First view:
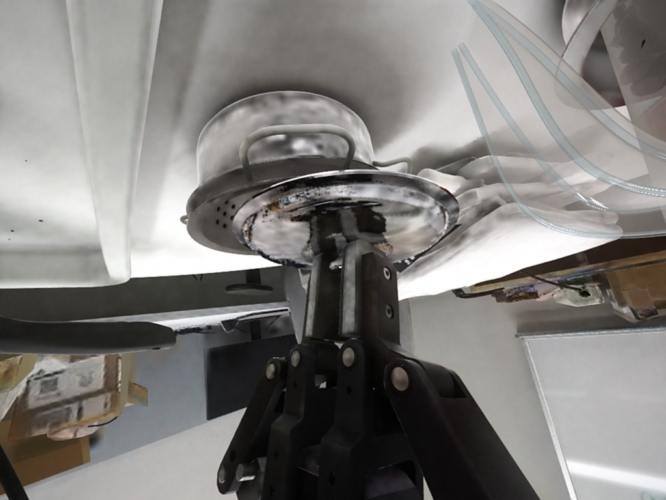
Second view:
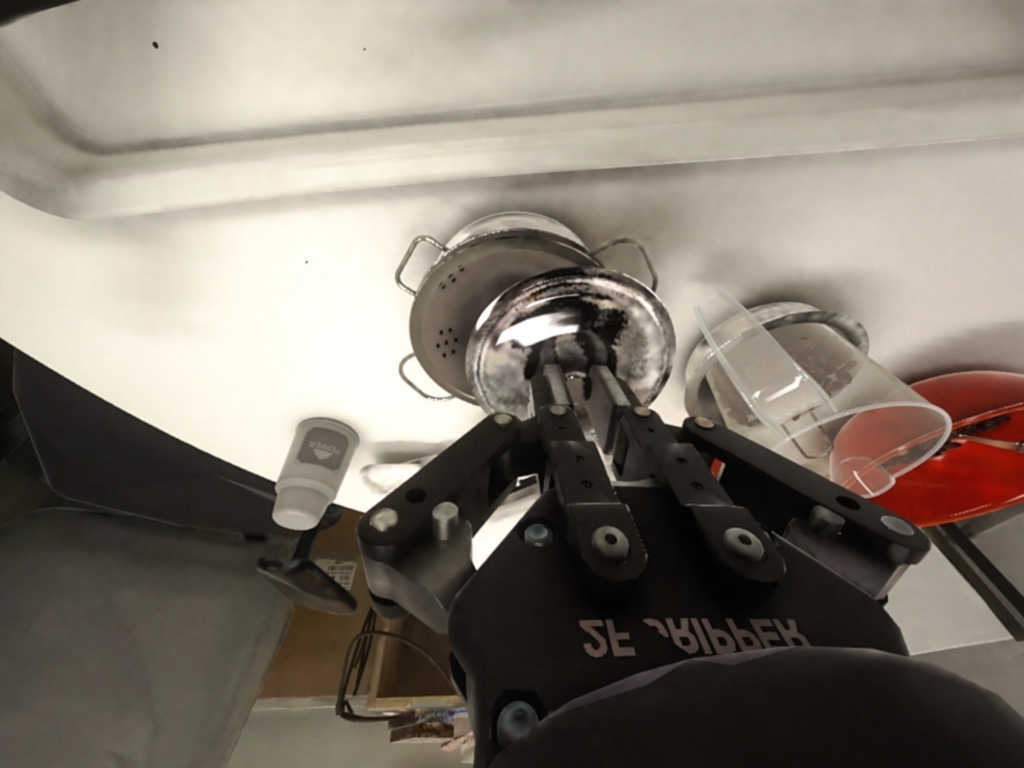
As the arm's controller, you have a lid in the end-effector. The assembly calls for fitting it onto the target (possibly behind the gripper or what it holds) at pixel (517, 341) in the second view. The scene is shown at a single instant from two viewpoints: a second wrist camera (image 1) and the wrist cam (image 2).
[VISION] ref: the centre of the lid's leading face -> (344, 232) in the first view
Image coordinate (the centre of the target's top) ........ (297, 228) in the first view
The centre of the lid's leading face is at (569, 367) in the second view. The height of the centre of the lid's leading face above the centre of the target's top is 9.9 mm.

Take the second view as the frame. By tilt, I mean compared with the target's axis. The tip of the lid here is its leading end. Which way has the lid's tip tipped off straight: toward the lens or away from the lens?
Away from the lens, by 8°.
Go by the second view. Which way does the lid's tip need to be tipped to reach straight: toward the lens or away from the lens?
Toward the lens, by 8°.
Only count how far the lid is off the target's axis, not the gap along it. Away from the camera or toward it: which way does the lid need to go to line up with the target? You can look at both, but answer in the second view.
toward
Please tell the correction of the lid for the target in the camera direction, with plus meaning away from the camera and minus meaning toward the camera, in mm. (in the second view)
-12 mm
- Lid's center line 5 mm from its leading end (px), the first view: (345, 243)
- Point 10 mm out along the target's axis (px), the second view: (518, 355)
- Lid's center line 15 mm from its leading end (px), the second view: (573, 386)
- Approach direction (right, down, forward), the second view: [-0.03, -0.70, 0.71]
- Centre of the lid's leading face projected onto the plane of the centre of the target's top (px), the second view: (566, 353)
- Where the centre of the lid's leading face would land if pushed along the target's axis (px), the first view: (341, 212)
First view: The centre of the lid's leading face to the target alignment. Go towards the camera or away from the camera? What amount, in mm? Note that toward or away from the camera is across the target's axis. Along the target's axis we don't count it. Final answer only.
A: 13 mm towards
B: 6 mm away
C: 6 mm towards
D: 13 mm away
D
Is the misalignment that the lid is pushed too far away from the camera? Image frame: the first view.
No
